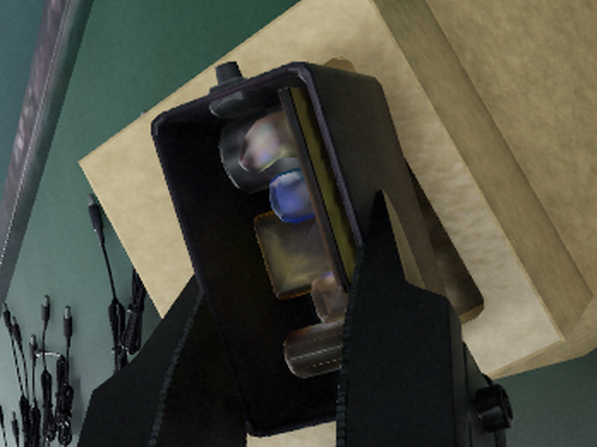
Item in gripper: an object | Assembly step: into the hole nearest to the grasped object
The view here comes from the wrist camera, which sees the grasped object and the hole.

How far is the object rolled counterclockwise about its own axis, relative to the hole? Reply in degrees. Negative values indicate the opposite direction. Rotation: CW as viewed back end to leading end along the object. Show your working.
Across its leading end, its midline runs from (311, 97) to (394, 363)
Matched to the hole, that would run from (285, 110) to (420, 353)
So it's rolled about 12° clockwise
Answer: -12

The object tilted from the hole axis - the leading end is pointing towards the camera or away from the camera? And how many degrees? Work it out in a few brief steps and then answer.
If it were straight, the object would be seen about 20° from end-on
It's seen about 17° from end-on
Its back end leans 20 - 17 = 3° towards the camera, so its leading end points away from the camera
Answer: 3° away
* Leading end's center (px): (352, 230)
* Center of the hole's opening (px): (349, 218)
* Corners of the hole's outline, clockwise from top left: (220, 133), (344, 49), (490, 310), (354, 378)
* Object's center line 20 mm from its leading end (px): (318, 241)
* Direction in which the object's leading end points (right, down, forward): [0.35, -0.12, 0.93]
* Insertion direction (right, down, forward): [0.41, -0.15, 0.90]
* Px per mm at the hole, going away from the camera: 5.3
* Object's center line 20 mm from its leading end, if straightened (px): (311, 245)
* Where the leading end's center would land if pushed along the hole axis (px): (355, 229)
